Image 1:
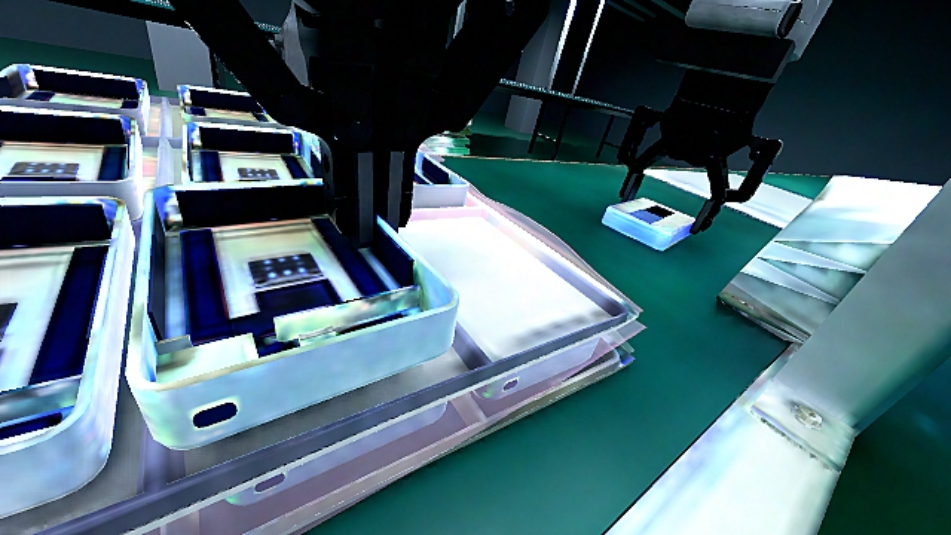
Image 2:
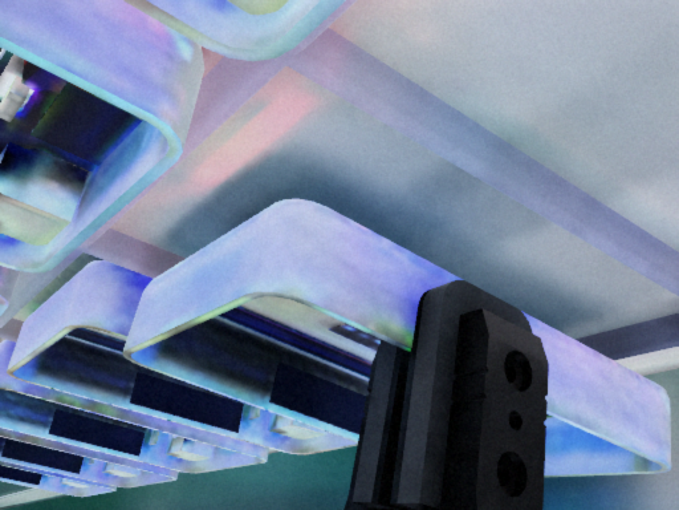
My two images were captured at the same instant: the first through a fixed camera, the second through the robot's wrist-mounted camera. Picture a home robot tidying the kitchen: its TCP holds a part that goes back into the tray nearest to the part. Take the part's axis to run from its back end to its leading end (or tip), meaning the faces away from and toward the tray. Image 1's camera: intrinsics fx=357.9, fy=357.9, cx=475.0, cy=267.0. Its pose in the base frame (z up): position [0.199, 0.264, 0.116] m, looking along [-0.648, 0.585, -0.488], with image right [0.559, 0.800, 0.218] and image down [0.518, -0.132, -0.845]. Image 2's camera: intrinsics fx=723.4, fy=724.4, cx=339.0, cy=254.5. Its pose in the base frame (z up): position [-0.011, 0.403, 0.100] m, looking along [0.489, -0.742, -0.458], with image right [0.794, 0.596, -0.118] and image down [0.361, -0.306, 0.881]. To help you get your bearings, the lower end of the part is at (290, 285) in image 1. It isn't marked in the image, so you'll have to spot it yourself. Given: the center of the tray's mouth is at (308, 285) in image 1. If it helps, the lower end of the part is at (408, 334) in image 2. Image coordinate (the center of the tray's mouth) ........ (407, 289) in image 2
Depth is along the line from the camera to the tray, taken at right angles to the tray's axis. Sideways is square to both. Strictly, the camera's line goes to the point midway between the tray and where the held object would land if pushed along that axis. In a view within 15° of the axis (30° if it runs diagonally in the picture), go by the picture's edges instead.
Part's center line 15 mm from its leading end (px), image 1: (285, 245)
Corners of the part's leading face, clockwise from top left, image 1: (163, 232), (339, 215), (457, 354), (161, 466)
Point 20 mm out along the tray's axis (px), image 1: (307, 238)
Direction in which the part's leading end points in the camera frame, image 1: [-0.15, 0.86, 0.49]
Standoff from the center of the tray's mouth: 7 mm
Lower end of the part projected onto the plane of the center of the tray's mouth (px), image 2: (410, 308)
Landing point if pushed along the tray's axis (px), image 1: (291, 301)
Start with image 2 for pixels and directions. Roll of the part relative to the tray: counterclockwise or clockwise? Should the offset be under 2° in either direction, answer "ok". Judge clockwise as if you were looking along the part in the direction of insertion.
ok
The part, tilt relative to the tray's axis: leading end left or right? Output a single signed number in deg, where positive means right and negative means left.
+4
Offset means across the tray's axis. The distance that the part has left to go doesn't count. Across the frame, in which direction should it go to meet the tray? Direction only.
left
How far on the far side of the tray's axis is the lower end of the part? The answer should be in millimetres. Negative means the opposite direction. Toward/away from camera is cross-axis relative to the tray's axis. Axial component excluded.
+10
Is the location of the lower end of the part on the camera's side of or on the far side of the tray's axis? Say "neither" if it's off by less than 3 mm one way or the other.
Far side
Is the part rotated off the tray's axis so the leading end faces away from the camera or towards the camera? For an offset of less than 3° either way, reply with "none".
none
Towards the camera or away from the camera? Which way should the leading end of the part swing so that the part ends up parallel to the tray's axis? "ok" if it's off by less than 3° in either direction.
ok
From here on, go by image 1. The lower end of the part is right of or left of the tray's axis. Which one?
Left
